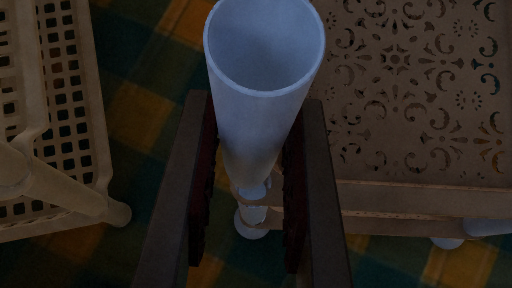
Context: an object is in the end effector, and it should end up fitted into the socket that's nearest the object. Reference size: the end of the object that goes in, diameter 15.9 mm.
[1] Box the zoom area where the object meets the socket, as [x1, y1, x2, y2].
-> [190, 120, 290, 220]
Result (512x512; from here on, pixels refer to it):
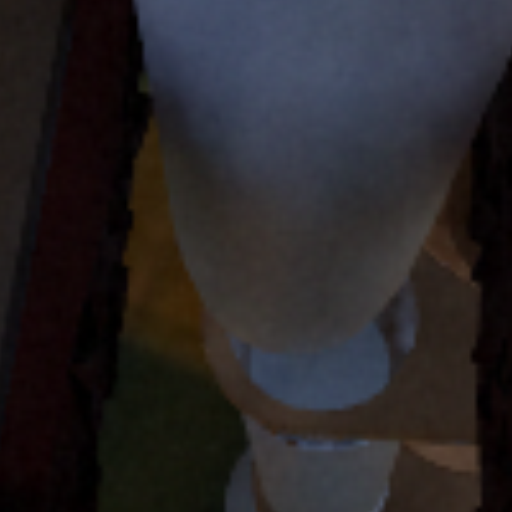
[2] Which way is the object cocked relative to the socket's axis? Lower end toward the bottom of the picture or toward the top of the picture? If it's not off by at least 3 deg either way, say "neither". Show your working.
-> Lower end at x=293, y=254
50 mm back along its center line: x=313, y=108
If it were straight, that would be at x=297, y=86
The difference has a component of 21.5 px toward the bottom of the picture
At about 17.66 px/mm, that's 21.5 / 17.66 = 1.2 mm
Its back end leans asin(1.2 / 50) = 1° that way, so its lower end points toward the top of the picture
=> neither
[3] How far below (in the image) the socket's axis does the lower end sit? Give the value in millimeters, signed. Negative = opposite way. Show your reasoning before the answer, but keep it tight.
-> Lower end at x=293, y=254, socket at x=322, y=315
Gap along the axis ≈ 31.2 mm
Pushed straight in, it lands at x=292, y=321
Its miss has a component of 6.0 px toward the bottom of the picture
Scale that way ≈ 11.58 px/mm
Offset = 6.0 / 11.58 = 0.5 mm
=> 0.5
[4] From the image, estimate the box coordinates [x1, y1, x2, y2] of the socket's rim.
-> [227, 221, 418, 410]
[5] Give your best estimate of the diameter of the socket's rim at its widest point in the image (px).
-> 192 px
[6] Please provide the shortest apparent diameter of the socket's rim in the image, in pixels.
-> 188 px
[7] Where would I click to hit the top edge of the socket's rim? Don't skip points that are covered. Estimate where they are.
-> x=322, y=220
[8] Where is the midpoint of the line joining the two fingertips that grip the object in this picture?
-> x=321, y=19
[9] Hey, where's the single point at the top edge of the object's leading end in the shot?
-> x=294, y=152
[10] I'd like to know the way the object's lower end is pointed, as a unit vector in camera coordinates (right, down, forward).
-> [-0.04, 0.21, 0.98]
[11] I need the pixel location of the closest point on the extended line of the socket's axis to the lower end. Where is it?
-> x=328, y=247
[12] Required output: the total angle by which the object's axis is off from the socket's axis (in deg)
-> 2 deg
